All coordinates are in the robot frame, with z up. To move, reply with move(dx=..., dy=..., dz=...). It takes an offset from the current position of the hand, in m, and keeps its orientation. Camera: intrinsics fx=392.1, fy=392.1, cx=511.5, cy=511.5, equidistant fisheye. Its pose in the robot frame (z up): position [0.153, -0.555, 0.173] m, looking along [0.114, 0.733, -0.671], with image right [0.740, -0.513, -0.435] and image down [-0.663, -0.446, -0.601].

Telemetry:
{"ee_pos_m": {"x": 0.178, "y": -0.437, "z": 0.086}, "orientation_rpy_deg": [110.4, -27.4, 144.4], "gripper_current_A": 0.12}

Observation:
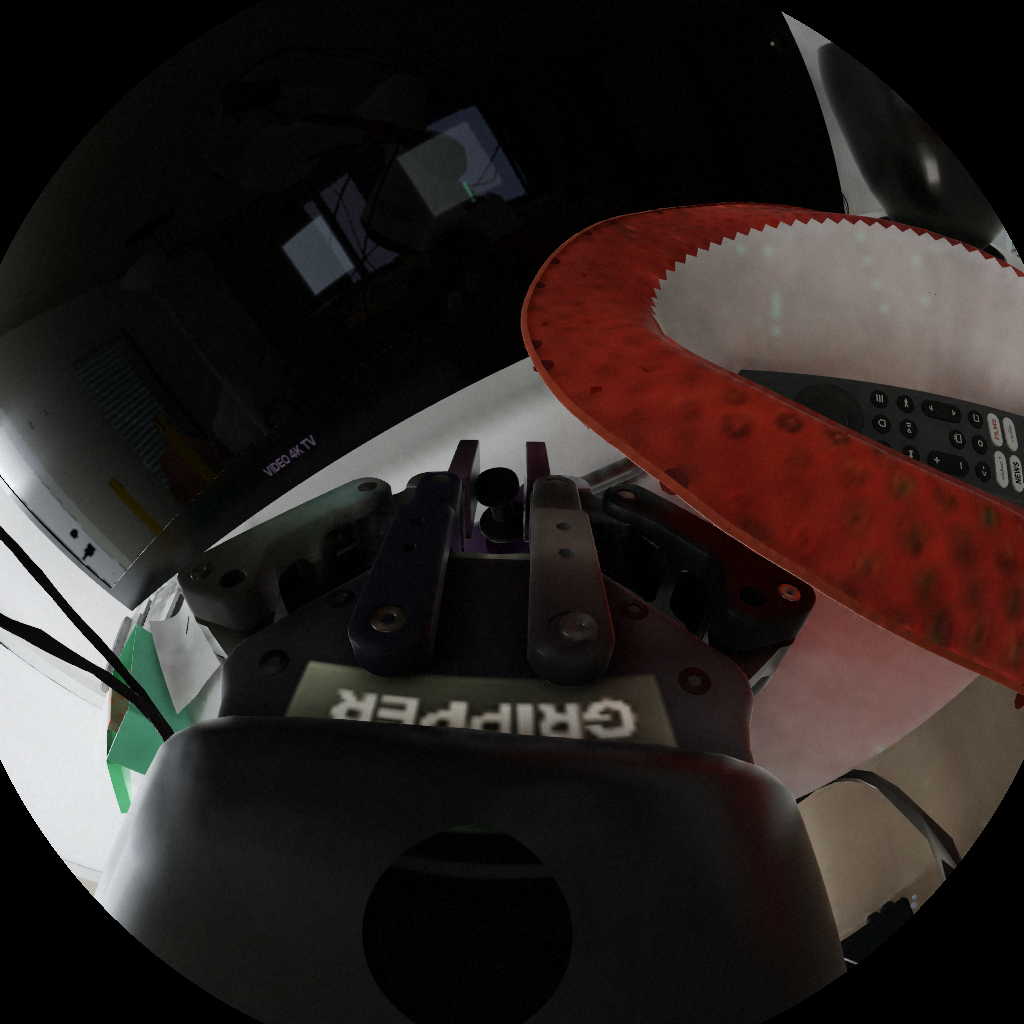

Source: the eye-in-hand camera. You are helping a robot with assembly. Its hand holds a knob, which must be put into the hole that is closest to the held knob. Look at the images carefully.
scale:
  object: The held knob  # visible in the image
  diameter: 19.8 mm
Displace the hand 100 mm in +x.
move(dx=0.100, dy=0.000, dz=0.000)
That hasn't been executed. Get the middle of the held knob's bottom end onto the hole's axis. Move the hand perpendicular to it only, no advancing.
move(dx=-0.001, dy=-0.001, dz=0.000)
